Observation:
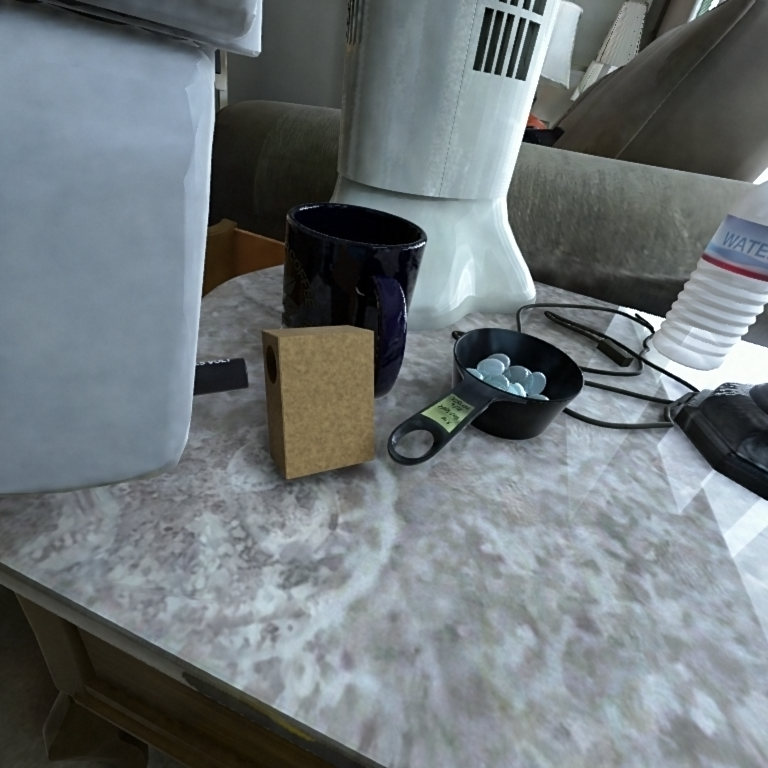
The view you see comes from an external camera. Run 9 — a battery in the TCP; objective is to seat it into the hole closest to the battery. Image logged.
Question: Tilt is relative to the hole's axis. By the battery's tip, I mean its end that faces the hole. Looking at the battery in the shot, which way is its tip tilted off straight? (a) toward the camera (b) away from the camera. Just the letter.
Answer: a
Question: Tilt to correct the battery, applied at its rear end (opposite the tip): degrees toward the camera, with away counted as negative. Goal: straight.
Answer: 6.9°
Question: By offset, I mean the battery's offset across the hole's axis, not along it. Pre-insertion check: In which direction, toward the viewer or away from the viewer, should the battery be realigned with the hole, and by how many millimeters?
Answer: Toward the viewer, 5.1 mm
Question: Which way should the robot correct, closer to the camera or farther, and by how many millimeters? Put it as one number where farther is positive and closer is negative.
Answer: -5.1 mm
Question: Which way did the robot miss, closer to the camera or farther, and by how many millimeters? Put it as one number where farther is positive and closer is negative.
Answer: +5.1 mm
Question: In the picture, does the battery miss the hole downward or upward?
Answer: It misses downward in the picture.
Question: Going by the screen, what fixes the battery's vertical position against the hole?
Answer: Bring it higher
